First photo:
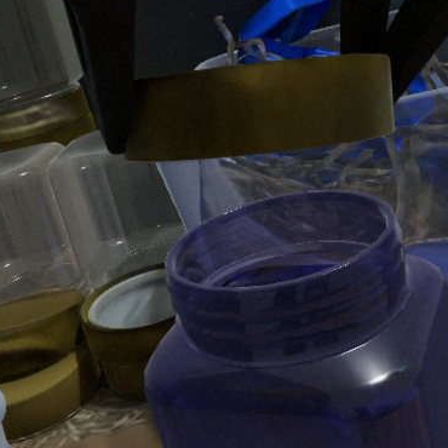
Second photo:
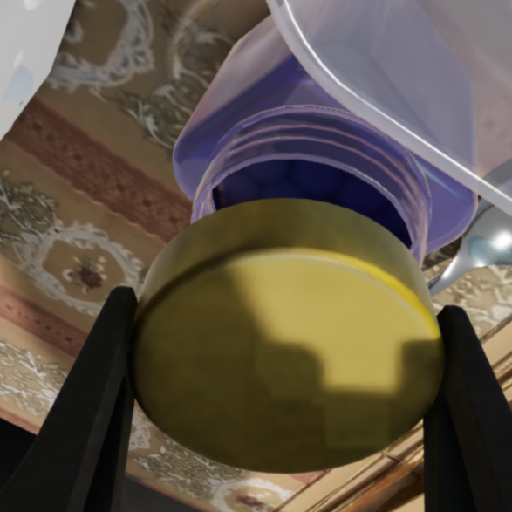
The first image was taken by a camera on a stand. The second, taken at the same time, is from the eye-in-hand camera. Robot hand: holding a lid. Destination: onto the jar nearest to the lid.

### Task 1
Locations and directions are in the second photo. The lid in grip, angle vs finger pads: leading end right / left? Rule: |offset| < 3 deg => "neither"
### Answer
neither

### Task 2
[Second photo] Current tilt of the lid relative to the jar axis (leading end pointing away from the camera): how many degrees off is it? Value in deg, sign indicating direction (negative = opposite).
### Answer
9

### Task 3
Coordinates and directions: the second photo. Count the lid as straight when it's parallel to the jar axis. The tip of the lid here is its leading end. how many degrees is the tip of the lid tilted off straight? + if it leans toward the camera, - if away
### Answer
-9°

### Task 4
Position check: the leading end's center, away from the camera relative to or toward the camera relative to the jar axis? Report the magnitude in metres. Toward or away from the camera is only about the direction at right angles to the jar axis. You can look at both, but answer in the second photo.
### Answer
0.000 m

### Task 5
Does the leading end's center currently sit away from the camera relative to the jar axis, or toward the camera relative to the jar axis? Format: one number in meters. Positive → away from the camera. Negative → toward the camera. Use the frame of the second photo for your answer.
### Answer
0.000

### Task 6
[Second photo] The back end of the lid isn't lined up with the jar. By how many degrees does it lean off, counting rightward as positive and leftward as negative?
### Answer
+10°

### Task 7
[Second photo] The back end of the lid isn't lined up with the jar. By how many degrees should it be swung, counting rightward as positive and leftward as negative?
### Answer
-10°

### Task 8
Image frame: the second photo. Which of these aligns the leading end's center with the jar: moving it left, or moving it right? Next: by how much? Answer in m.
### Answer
0.000 m

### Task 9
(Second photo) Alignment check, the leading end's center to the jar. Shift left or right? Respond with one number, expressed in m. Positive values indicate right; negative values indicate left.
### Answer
0.000
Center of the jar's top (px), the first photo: (276, 233)
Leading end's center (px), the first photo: (256, 144)
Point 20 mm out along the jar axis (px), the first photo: (256, 148)
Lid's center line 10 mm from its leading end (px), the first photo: (252, 97)
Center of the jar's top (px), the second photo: (302, 250)
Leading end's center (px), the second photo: (285, 320)
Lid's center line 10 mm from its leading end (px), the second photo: (285, 356)
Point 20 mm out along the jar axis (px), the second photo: (283, 317)
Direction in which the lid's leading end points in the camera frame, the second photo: [0.00, -0.57, 0.82]
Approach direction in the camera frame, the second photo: [0.20, -0.64, 0.74]
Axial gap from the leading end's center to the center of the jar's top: 0.021 m
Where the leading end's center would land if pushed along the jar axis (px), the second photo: (304, 250)
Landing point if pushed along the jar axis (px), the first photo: (277, 232)
